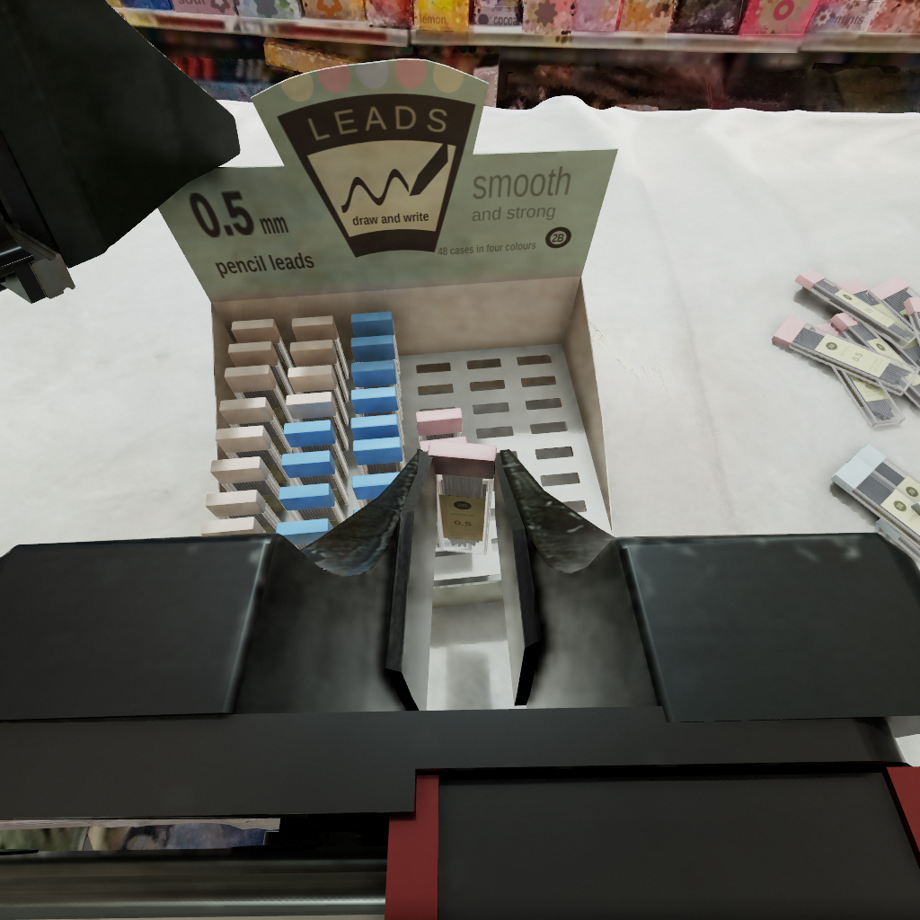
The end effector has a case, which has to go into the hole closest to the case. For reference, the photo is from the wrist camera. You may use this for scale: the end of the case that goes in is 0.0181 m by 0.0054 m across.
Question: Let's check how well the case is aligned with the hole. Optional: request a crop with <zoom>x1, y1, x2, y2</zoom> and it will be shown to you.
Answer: <zoom>380, 460, 560, 640</zoom>
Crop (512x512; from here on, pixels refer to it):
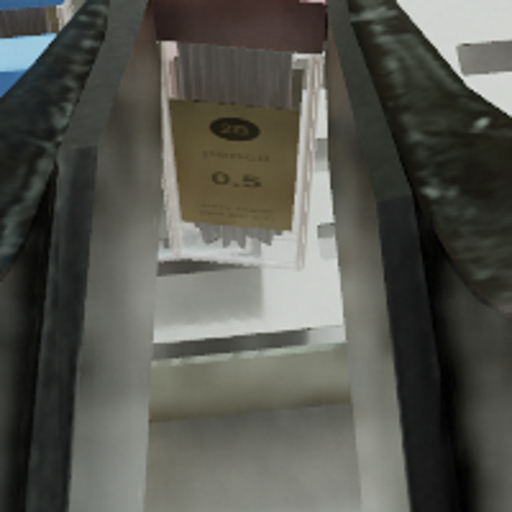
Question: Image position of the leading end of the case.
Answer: (239, 247)
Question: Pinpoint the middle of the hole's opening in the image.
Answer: (202, 253)
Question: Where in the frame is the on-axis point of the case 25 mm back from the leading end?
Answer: (238, 174)
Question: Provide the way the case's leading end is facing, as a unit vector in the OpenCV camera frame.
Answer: [0.01, 0.49, 0.87]
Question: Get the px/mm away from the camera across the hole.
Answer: 6.4
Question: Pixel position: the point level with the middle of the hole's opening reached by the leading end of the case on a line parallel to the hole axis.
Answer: (238, 293)
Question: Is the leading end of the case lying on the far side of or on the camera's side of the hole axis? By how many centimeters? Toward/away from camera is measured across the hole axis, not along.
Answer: 0.6 cm to the camera's side
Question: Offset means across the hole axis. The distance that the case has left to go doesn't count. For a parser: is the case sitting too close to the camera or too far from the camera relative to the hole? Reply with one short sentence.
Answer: It is too close to the camera.
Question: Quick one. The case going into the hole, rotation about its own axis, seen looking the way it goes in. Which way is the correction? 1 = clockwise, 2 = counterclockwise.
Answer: 2
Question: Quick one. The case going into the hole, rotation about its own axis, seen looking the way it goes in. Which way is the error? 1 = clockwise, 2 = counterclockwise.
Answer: 1
